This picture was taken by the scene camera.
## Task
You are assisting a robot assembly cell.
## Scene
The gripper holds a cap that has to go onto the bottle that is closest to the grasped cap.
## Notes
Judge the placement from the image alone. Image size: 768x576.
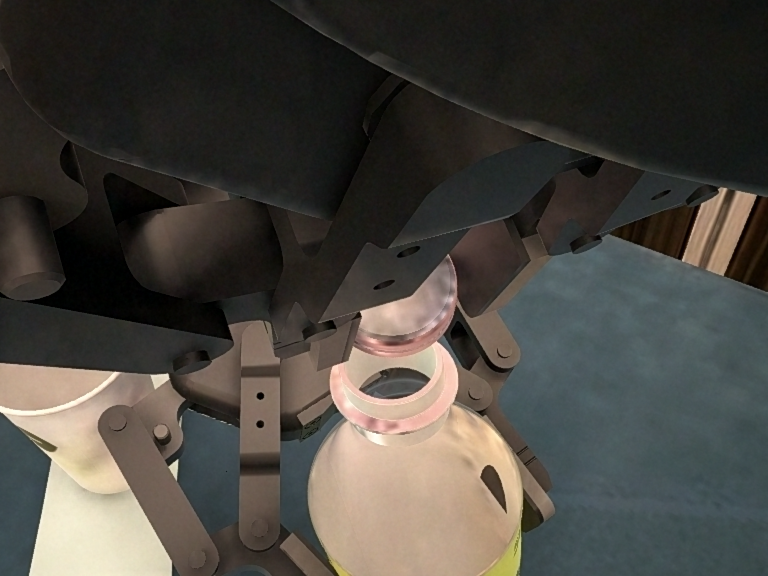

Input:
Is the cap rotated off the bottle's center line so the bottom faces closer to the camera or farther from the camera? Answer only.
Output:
Farther
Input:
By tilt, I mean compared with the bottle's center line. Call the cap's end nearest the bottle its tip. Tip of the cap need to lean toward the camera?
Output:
Yes
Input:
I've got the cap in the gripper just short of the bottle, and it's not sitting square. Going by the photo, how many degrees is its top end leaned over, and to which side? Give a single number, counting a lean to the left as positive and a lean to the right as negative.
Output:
-7°
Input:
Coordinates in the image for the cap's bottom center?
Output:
[389, 294]
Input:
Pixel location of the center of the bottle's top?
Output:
[390, 360]
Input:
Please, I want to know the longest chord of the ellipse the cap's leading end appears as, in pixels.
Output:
134
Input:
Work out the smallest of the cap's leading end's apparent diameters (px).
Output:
122
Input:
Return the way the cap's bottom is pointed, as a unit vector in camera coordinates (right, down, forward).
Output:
[-0.09, 0.38, 0.92]
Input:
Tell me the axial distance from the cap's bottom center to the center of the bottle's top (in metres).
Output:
0.0236
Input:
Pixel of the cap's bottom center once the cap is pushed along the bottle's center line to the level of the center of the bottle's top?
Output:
[393, 361]
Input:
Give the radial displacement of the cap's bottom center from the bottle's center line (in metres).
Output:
0.0009
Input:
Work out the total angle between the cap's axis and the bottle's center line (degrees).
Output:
22
